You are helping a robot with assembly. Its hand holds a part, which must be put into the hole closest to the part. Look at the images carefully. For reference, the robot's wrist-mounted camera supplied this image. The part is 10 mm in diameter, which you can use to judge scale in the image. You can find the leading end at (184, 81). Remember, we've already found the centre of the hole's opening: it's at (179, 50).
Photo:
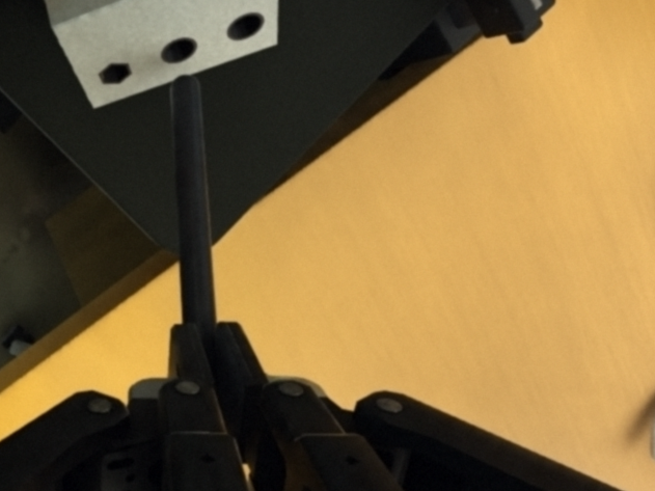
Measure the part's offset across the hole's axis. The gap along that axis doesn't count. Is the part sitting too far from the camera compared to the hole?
Yes
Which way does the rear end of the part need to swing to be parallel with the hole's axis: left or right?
Right
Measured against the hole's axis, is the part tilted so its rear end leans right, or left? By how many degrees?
8.9 degrees left
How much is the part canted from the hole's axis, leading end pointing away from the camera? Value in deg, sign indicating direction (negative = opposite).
13.0
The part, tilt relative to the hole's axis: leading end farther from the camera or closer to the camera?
Farther
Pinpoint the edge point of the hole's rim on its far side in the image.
(181, 60)
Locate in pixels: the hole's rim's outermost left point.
(164, 56)
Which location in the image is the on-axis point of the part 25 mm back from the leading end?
(188, 139)
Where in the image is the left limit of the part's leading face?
(171, 84)
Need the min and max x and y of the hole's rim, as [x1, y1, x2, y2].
[164, 39, 194, 61]
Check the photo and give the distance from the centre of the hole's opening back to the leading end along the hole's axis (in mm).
10.6
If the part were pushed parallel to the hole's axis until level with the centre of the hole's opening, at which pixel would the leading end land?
(177, 55)
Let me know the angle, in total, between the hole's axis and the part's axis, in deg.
15.7
